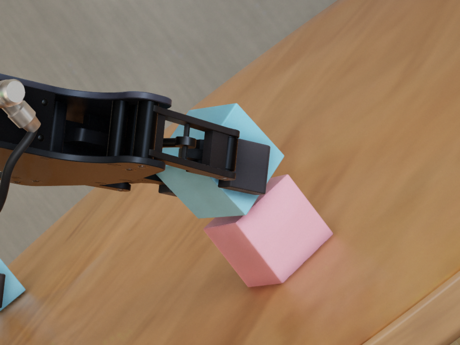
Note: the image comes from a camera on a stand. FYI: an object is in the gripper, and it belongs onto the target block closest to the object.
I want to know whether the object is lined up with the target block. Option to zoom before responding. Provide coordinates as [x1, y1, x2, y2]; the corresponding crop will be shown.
[150, 80, 330, 260]
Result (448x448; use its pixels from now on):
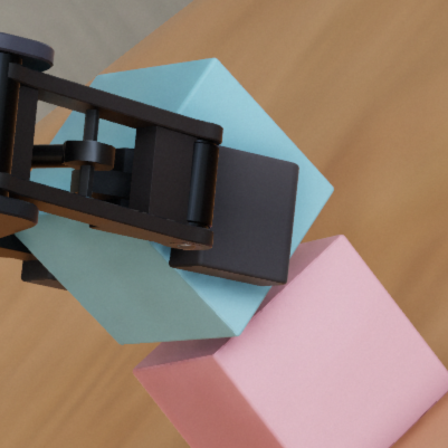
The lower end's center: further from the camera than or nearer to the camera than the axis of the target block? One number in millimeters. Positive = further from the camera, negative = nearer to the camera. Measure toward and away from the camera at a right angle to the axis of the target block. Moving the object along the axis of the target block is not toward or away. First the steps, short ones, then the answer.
Lower end at [227, 268], target block at [235, 302]
Gap along the axis ≈ 6.4 mm
Pushed straight on, it lands at [252, 300]
Its miss has a component of 9.2 px nearer to the camera
Scale that way ≈ 1.39 px/mm
Offset = 9.2 / 1.39 = 6.6 mm
Final answer: -6.6
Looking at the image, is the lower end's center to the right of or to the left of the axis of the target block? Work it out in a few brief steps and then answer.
Lower end at [227, 268], target block at [235, 302]
Gap along the axis ≈ 6.4 mm
Pushed straight on, it lands at [252, 300]
Its miss has a component of 14.5 px to the right
Scale that way ≈ 6.47 px/mm
Offset = 14.5 / 6.47 = 2.2 mm
Final answer: Right
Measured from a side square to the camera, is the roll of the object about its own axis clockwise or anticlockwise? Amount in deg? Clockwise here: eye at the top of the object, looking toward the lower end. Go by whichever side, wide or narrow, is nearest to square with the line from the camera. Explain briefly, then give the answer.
Across its lower end, its midline runs from [179, 342] to [275, 195]
Square to the camera, that would run from [155, 335] to [299, 201]
So it's rolled about 29° anticlockwise
Final answer: Anticlockwise, 29°
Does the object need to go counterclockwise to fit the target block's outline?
No
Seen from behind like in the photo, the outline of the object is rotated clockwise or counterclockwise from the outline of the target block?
counterclockwise
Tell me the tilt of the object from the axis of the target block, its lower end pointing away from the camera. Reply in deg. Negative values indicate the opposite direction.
14
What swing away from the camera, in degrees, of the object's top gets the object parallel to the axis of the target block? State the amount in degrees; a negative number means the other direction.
14
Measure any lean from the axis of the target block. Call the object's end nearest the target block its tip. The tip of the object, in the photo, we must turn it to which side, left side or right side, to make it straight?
left
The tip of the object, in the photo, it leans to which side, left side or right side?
right
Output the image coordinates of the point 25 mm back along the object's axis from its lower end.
[126, 159]
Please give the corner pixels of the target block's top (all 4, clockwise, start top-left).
[127, 371], [257, 251], [344, 231], [212, 355]
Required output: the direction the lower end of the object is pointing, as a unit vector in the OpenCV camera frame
[0.62, 0.66, 0.43]
